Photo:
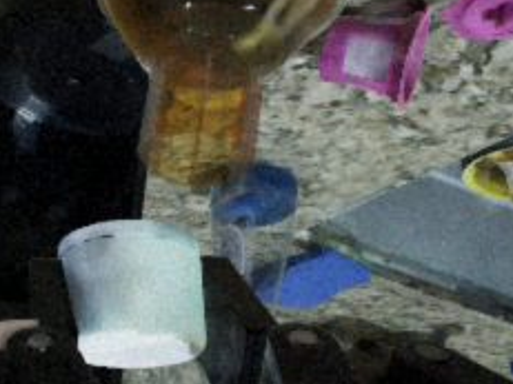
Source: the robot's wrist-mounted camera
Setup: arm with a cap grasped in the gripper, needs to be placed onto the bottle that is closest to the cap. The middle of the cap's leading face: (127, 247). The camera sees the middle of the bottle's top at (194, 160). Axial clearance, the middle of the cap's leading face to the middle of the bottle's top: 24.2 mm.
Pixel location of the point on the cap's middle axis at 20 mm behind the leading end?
(129, 331)

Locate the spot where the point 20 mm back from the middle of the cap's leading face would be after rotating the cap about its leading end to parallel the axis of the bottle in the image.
(112, 330)

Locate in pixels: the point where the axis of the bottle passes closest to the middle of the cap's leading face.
(180, 253)

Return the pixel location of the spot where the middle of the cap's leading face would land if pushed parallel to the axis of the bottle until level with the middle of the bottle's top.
(143, 156)

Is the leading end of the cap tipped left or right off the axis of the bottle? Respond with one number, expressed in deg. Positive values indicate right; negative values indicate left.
-10
